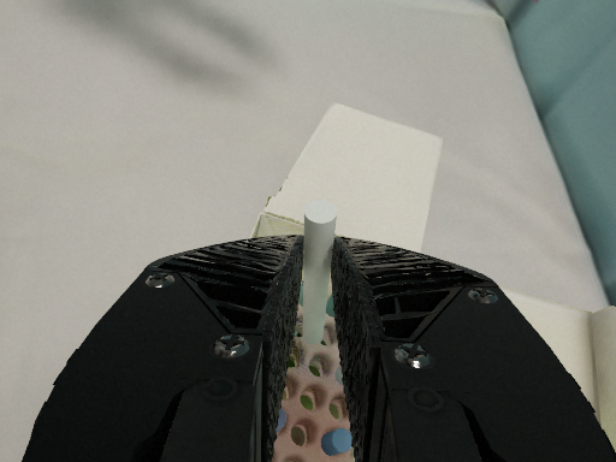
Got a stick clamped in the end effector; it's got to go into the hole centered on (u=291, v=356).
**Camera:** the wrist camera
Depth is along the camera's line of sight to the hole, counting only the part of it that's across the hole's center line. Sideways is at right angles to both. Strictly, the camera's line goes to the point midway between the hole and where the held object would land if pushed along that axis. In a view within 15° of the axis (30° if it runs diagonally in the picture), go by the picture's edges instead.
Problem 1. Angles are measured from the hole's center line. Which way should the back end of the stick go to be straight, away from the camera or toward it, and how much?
Toward the camera, 5 degrees.
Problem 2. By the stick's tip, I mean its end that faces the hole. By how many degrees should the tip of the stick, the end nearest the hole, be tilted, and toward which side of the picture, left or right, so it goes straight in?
12° to the left
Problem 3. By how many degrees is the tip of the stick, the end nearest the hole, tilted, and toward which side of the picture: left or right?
12° to the right
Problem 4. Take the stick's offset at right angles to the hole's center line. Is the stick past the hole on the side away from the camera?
Yes
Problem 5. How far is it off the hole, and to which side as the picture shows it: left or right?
3.3 mm to the right
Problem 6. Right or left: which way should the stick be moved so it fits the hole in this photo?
left
